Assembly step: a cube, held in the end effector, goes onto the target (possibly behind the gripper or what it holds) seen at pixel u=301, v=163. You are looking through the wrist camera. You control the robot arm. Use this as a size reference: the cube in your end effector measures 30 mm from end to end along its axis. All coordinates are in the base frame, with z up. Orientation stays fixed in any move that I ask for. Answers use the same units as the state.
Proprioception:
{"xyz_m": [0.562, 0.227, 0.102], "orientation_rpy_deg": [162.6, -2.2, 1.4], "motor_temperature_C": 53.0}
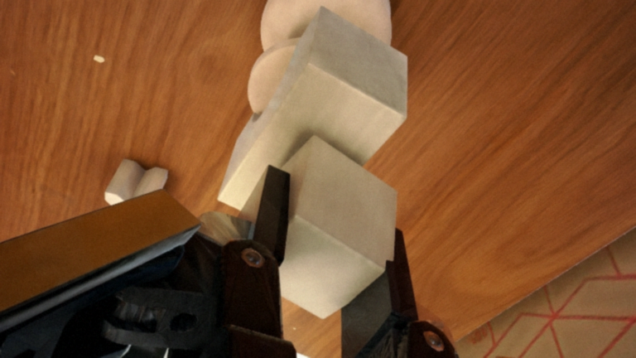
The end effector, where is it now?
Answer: [0.562, 0.227, 0.102]
